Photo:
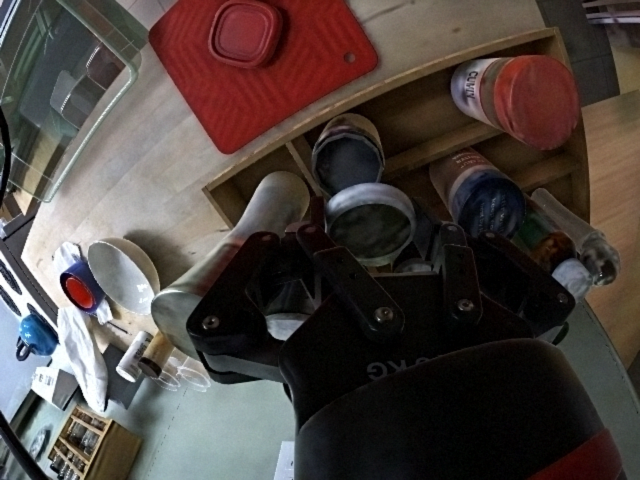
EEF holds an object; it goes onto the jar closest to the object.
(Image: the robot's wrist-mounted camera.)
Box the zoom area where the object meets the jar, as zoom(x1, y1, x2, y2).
zoom(250, 90, 480, 320)
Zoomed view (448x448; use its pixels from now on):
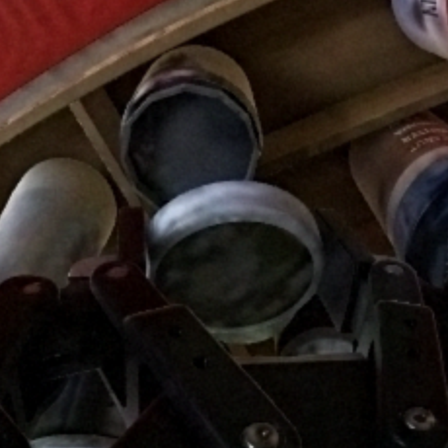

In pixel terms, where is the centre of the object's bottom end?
(230, 250)

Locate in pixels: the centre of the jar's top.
(188, 155)

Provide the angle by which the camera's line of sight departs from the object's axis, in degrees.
47°

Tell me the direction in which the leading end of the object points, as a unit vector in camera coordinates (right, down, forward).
[0.01, -0.77, 0.64]

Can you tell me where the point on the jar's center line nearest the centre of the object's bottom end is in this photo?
(183, 195)

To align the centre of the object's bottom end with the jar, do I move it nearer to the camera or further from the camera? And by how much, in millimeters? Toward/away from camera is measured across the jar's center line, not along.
Nearer, 17.0 mm

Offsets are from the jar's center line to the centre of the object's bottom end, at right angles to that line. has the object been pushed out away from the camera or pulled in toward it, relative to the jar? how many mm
pushed out away from the camera, 17.0 mm

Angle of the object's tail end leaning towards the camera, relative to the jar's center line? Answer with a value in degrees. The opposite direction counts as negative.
-18

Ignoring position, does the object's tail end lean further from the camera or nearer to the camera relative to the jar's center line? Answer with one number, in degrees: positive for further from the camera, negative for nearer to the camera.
18

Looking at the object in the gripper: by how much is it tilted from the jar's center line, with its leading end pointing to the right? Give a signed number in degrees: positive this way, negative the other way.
-6
